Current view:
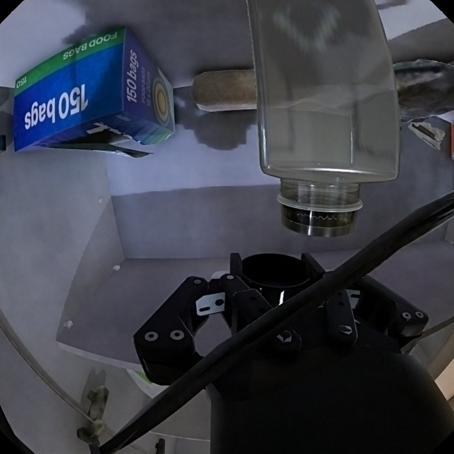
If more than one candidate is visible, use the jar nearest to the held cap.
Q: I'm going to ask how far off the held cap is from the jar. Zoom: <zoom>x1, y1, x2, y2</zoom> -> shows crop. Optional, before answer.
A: <zoom>150, 130, 430, 410</zoom>
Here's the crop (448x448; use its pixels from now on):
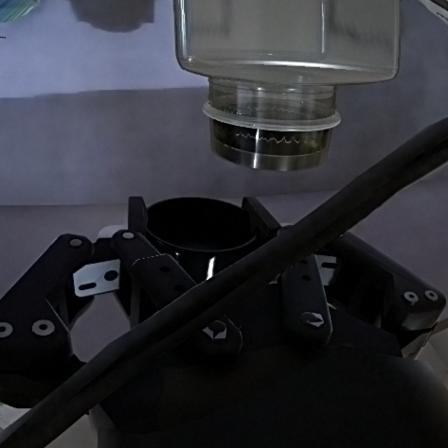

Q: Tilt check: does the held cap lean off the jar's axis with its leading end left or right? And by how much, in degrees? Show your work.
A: Leading end at (200, 220)
10 mm back along its center line: (198, 239)
If it were straight, that would be at (199, 238)
The difference has a component of 1.0 px left
At about 2.14 px/mm, that's 1.0 / 2.14 = 0.5 mm
Its rear end leans asin(0.5 / 10) = 3° that way, so its leading end points right
So: 3° right

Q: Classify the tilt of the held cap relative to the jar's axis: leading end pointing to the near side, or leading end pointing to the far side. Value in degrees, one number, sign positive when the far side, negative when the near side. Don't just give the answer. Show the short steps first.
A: Leading end at (200, 220)
10 mm back along its center line: (198, 239)
If it were straight, that would be at (199, 238)
The difference has a component of 1.0 px to the near side
At about 1.23 px/mm, that's 1.0 / 1.23 = 0.8 mm
Its rear end leans asin(0.8 / 10) = 5° that way, so its leading end points to the far side
So: 5

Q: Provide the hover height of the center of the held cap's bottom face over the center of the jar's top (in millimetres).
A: 34.5

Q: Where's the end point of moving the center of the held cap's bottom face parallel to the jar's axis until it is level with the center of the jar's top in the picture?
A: (203, 147)

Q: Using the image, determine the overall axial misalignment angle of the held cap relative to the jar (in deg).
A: 6
